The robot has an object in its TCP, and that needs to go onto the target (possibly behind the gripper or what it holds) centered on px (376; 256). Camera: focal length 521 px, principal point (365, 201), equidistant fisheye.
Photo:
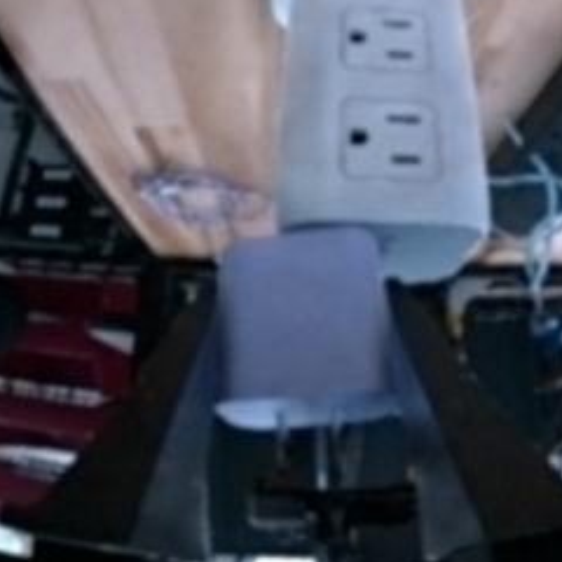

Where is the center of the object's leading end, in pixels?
(300, 258)
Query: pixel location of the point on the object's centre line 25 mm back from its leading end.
(304, 343)
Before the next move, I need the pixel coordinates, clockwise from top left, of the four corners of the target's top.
(271, 217), (502, 222), (447, 281), (283, 279)
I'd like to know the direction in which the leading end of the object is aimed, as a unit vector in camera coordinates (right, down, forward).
[-0.10, -0.79, 0.61]
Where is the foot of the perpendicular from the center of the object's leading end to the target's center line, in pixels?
(376, 275)
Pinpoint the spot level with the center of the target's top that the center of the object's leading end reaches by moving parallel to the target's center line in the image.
(301, 238)
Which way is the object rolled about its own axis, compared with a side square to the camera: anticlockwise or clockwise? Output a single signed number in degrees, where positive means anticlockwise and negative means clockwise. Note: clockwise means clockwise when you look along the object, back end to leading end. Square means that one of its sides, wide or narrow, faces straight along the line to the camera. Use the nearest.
8
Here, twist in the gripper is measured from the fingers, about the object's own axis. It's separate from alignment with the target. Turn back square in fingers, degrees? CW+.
+7°
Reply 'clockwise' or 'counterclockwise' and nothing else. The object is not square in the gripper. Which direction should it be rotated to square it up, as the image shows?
clockwise
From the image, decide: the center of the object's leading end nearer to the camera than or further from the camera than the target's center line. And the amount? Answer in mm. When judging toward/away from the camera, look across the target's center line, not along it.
Can't tell exactly from this view: somewhere between 20.0 mm nearer and 10.0 mm nearer. A closer look or another angle would help.
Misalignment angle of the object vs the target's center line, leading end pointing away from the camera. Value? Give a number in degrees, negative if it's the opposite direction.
14
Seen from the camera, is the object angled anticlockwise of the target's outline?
Yes
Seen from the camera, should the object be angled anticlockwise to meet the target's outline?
No
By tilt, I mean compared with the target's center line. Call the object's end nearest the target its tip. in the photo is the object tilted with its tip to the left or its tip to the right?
left
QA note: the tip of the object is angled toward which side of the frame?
Left
